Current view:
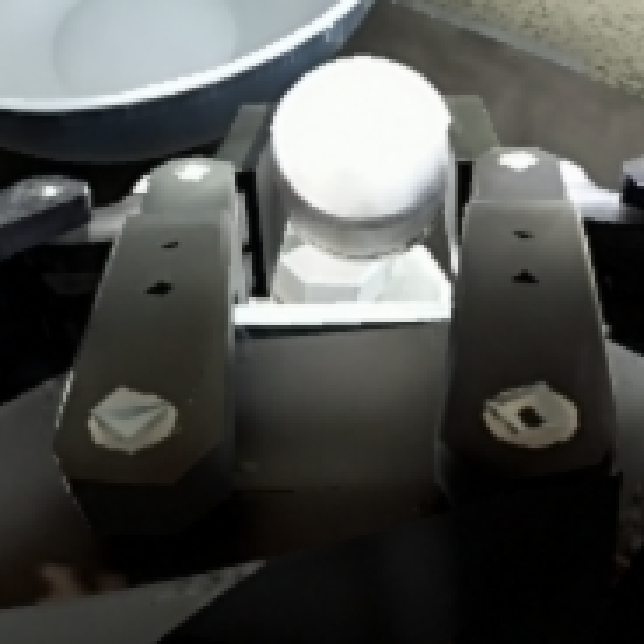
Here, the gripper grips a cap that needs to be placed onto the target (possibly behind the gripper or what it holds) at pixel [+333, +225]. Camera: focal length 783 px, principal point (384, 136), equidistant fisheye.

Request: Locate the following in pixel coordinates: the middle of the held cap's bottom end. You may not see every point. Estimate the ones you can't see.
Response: (364, 181)

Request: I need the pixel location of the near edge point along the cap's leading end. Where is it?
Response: (356, 265)

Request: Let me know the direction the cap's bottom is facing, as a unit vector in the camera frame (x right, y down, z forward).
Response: [0.01, 0.36, 0.93]

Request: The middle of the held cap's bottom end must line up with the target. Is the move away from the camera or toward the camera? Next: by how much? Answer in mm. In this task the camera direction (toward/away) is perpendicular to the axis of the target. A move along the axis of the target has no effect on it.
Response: Toward, 5 mm

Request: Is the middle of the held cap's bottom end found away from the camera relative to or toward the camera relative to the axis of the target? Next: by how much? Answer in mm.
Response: Away, 5 mm

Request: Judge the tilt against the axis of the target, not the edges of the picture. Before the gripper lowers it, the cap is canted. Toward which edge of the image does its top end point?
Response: Left

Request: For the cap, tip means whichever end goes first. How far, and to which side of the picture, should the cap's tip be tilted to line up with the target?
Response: 4.9° to the left

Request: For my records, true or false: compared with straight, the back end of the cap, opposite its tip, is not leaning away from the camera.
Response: True
